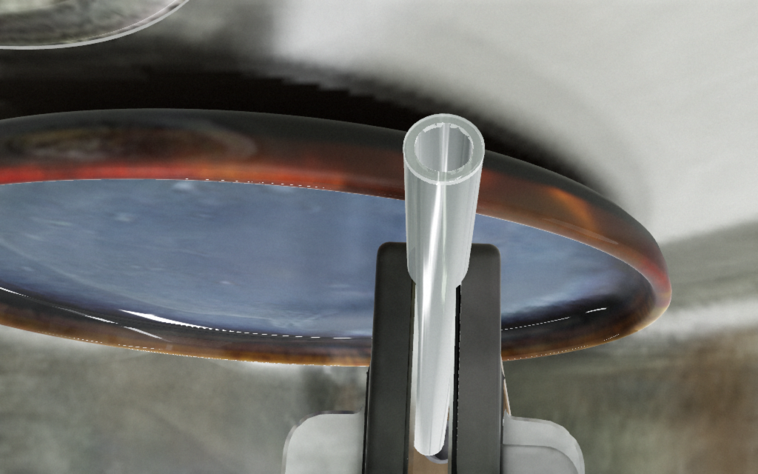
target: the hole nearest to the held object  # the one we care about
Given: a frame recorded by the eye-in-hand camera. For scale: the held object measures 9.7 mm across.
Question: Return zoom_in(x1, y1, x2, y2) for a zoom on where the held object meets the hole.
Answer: zoom_in(380, 374, 480, 474)
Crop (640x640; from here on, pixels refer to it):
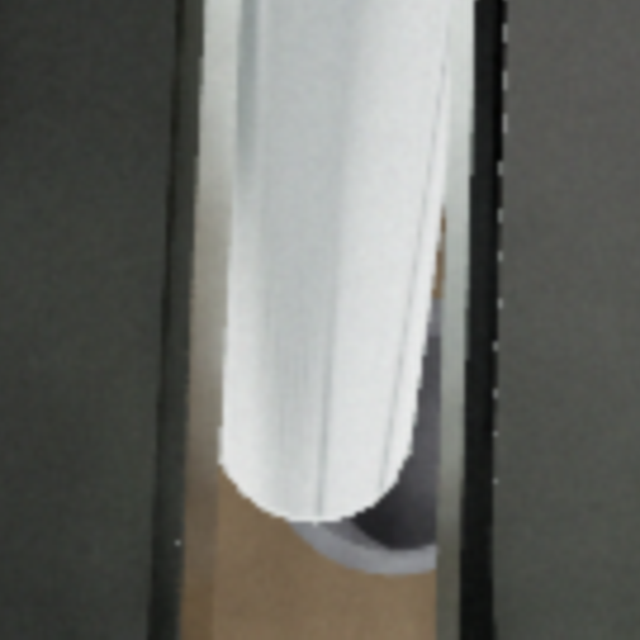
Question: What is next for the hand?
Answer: Tilt the held object's rear end 9° left and 9° toward the bottom of the picture, pivoting on its leading end. Shift the held object 3 mm right. Then guide it straight in.
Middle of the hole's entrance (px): (391, 431)
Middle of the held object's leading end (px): (312, 419)
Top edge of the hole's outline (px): (388, 312)
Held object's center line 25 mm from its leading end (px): (318, 294)
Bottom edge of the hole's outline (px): (394, 551)
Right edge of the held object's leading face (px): (413, 421)
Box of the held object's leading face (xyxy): [212, 319, 412, 521]
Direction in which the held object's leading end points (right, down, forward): [0.05, 0.46, 0.89]
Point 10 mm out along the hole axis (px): (366, 421)
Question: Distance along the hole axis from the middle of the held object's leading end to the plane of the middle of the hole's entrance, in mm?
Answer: Hard to tell when looking along the axis: probably 0 to 17 mm. A side view would help.
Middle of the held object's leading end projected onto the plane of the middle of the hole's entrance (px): (334, 427)
